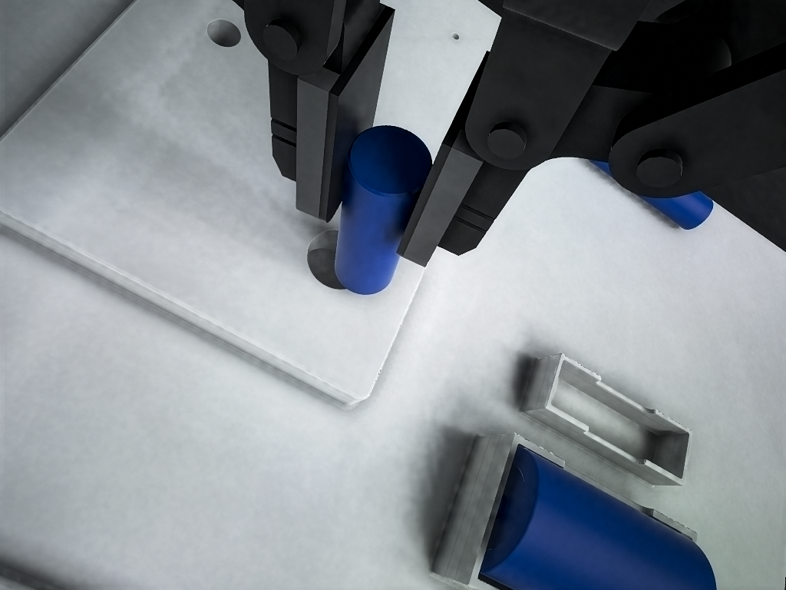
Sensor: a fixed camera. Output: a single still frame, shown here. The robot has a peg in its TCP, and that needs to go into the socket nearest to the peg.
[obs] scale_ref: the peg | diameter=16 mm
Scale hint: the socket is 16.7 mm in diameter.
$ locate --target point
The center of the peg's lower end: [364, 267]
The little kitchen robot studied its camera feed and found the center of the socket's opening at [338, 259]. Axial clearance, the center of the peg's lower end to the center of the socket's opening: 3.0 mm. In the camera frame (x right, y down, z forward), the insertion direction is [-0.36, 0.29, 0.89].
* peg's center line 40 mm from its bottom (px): [384, 185]
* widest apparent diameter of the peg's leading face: 60 px
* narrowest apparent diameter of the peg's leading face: 54 px
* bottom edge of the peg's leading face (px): [364, 295]
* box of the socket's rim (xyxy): [307, 230, 367, 288]
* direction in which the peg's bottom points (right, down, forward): [-0.15, 0.37, 0.92]
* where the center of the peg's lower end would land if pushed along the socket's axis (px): [360, 271]
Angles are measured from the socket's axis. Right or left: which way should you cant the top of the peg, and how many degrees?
Right, 12.8 degrees
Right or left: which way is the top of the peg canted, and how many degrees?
Left, 12.8 degrees
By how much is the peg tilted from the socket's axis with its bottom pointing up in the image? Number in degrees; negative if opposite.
-3.8
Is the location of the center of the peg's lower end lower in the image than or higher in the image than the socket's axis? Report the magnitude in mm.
lower, 2.6 mm
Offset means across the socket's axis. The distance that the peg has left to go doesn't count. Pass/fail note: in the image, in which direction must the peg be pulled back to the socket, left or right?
Left
